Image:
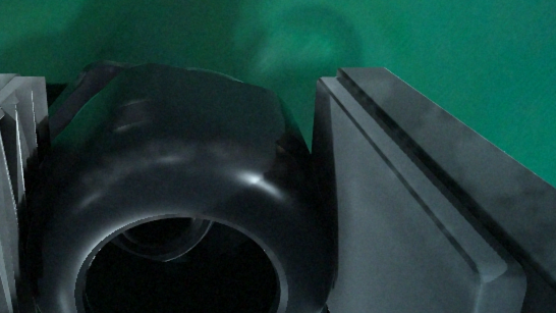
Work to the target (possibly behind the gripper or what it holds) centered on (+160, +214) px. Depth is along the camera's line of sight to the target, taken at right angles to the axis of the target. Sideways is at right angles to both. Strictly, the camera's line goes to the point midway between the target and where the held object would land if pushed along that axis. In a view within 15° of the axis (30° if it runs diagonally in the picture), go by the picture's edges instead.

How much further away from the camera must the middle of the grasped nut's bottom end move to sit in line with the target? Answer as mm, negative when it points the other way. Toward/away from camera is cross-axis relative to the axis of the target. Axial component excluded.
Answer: 10
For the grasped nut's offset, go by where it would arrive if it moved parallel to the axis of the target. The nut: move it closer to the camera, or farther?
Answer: Farther
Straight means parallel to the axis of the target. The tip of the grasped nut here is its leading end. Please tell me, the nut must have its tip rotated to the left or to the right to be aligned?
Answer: To the left.
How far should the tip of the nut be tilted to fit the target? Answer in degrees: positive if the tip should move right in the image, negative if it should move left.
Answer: -17°
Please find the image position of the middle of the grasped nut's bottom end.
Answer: (178, 178)
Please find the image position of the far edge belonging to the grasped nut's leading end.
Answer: (224, 263)
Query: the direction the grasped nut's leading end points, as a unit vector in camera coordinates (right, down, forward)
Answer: [0.01, -0.47, 0.88]
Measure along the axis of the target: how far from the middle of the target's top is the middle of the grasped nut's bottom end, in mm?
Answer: 9 mm
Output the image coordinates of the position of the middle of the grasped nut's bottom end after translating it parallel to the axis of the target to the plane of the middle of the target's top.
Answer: (163, 155)
